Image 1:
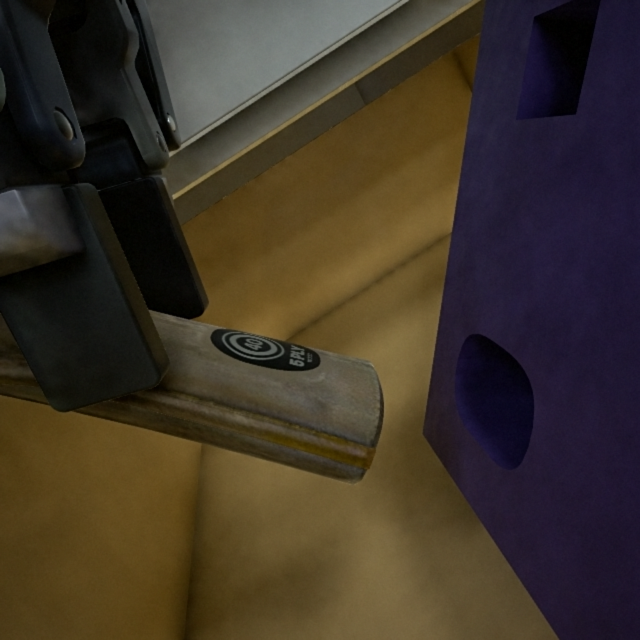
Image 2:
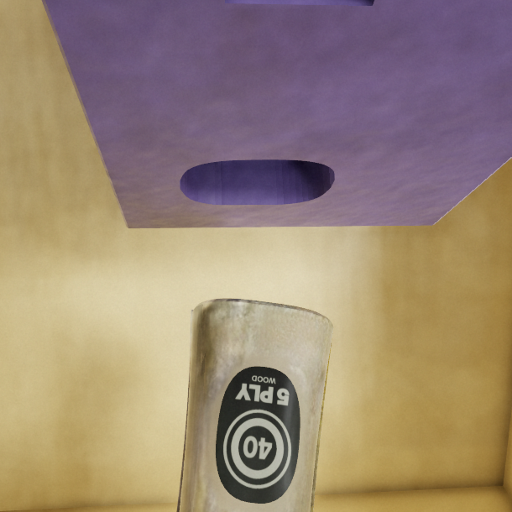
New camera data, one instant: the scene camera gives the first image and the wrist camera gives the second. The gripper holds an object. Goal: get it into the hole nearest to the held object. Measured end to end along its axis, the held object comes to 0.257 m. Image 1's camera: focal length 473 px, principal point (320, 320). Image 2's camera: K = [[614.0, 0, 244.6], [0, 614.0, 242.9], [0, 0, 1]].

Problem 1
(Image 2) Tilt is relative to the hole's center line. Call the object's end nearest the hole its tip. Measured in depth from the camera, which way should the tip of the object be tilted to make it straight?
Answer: Toward the camera
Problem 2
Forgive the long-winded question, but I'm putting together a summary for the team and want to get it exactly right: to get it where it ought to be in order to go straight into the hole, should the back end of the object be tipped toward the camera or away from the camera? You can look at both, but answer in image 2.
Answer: Away
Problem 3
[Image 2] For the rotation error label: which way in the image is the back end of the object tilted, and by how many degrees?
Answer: Left, 8.4°
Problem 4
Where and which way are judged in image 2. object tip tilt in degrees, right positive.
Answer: 8.4
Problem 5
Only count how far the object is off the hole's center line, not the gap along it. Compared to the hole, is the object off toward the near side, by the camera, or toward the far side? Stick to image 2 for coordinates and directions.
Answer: Toward the far side, 4.8 mm.
